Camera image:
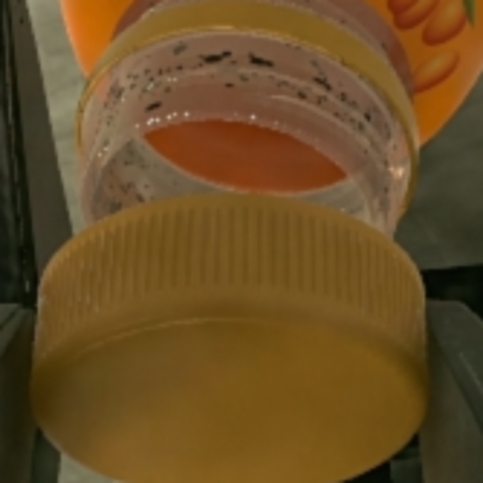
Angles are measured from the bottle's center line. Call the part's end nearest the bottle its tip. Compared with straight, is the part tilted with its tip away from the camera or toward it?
It's tilted with its tip toward the camera.

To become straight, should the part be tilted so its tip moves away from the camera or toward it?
It should be tilted so its tip moves away from the camera.

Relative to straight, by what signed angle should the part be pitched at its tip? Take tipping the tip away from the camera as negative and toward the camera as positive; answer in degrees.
-6°

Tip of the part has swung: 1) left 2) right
1

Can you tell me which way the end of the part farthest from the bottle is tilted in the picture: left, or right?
Right

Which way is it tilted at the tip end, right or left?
left

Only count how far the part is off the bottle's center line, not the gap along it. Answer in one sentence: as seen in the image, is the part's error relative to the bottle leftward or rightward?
Its error is rightward.

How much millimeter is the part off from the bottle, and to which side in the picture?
2 mm to the right

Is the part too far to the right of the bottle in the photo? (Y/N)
Y
